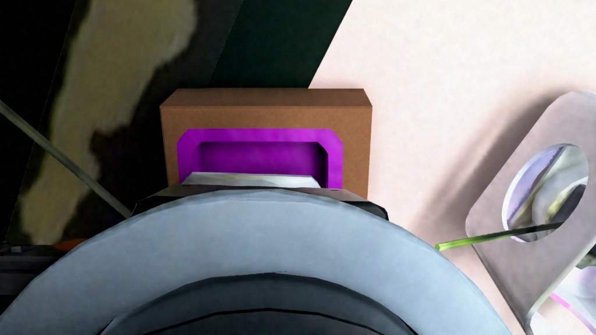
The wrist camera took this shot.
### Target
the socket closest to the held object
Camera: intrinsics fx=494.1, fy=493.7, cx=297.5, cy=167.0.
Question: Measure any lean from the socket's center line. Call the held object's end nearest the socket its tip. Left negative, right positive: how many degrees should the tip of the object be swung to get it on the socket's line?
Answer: 4°

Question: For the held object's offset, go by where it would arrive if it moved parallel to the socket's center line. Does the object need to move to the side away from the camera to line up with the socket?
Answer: No

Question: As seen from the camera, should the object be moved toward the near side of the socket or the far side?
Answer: near

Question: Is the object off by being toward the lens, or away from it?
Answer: Away from the lens, 8.5 mm.

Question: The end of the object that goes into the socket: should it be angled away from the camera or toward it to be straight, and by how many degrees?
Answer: Toward the camera, 2°

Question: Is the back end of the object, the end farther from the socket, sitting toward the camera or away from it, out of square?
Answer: Toward the camera

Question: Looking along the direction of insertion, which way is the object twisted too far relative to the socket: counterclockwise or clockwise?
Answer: clockwise

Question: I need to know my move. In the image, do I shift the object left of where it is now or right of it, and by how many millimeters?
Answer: Right of it, 1.9 mm

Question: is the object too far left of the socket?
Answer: yes
